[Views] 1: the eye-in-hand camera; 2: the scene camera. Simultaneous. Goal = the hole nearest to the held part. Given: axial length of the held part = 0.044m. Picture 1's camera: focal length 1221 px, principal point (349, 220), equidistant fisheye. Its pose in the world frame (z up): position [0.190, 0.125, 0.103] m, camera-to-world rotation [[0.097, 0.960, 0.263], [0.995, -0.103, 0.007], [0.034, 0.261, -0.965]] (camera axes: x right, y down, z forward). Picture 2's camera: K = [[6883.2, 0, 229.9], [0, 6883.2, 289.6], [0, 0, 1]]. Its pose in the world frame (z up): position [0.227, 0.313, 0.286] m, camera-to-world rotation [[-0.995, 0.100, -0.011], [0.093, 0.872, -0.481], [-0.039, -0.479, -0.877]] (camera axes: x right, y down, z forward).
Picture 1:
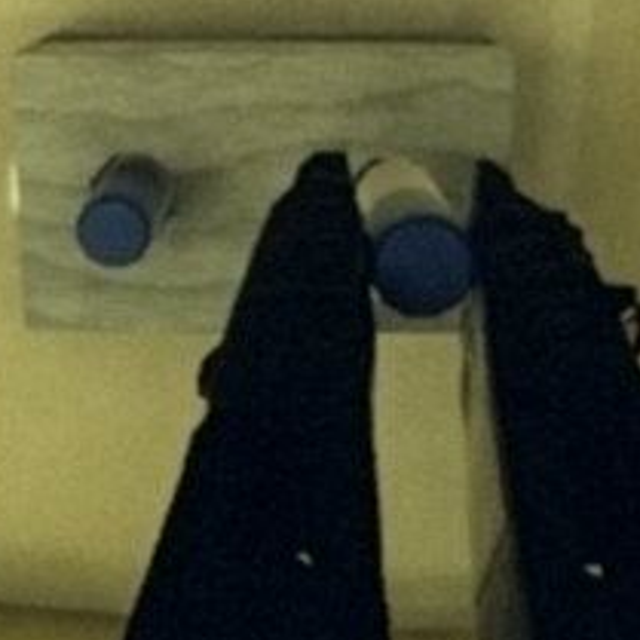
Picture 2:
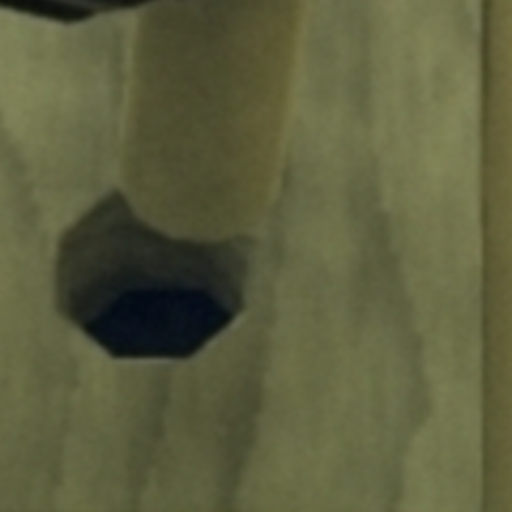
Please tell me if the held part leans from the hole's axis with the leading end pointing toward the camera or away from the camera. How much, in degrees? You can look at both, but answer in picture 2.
toward, 1°

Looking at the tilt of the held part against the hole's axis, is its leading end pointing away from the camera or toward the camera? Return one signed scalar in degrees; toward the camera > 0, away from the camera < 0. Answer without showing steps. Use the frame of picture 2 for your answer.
1

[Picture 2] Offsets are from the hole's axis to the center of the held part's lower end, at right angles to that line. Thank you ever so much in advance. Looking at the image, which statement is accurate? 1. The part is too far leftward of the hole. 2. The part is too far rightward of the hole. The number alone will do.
2

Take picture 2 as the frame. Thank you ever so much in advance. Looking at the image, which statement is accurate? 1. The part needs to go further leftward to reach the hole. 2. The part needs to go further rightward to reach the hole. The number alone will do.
1

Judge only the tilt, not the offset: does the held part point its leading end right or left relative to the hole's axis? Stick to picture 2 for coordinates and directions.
left

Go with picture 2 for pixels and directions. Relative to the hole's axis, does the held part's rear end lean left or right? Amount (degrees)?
right, 7°
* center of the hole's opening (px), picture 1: (390, 198)
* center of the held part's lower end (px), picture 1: (395, 196)
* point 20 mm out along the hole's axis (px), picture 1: (402, 243)
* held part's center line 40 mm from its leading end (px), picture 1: (420, 259)
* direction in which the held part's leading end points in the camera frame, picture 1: [-0.01, -0.15, 0.99]
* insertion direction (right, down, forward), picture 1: [-0.03, -0.26, 0.96]
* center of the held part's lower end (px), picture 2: (198, 173)
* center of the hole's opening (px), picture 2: (153, 272)
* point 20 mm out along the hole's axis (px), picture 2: (135, 88)
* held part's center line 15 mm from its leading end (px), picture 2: (219, 24)
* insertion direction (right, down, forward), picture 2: [0.04, 0.48, 0.88]
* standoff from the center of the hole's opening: 10.6 mm
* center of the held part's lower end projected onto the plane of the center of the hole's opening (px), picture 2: (206, 269)
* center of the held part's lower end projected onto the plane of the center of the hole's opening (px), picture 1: (389, 175)
